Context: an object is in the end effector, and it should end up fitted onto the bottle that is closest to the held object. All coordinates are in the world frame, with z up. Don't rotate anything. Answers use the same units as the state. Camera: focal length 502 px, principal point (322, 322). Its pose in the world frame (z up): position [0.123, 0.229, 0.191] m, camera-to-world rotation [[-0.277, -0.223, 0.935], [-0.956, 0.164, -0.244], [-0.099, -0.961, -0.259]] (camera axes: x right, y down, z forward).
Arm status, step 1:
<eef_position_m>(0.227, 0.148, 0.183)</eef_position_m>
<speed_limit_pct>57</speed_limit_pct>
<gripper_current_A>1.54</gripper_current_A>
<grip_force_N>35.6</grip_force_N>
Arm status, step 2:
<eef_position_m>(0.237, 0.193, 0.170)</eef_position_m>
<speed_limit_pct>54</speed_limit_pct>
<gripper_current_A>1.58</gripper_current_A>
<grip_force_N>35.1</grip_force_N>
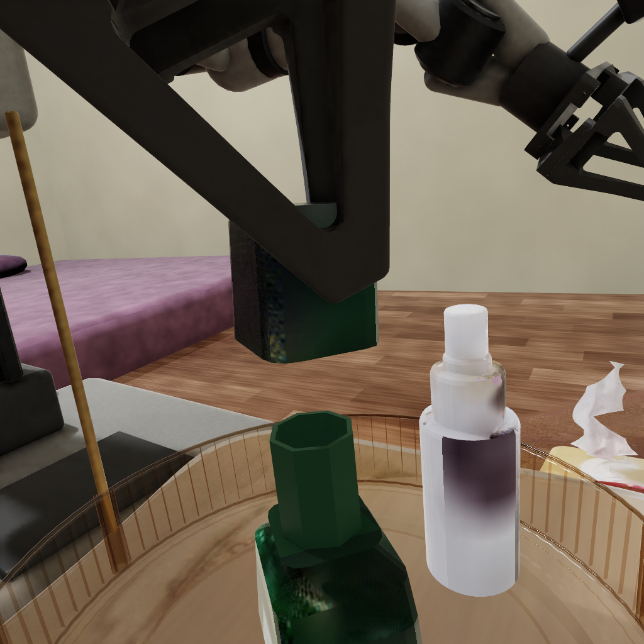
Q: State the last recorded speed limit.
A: 54%
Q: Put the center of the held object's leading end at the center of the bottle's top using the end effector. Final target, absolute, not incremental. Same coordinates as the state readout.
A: (0.245, 0.192, 0.142)
